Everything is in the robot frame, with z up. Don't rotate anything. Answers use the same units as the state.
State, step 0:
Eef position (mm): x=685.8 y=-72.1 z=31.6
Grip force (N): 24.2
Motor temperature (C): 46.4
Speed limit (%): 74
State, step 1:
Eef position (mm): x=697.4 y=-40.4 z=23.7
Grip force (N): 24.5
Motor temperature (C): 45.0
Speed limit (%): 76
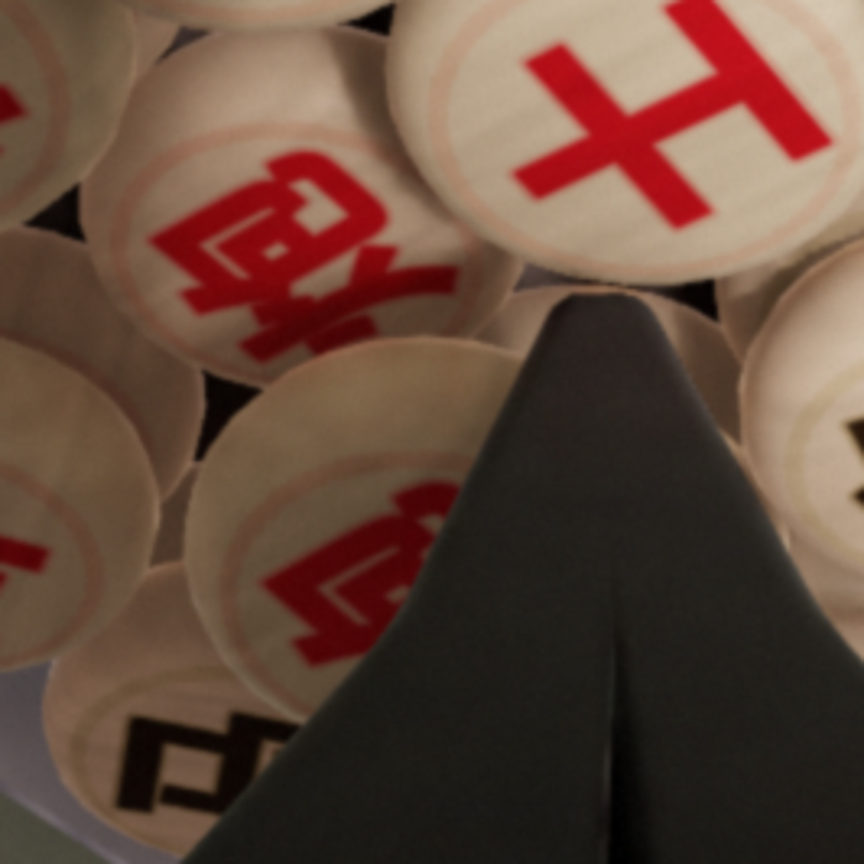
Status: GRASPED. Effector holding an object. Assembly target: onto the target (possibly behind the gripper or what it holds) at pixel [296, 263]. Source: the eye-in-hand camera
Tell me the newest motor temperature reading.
45.0 C
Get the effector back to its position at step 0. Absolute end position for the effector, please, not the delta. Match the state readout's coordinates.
x=685.8 y=-72.1 z=31.6
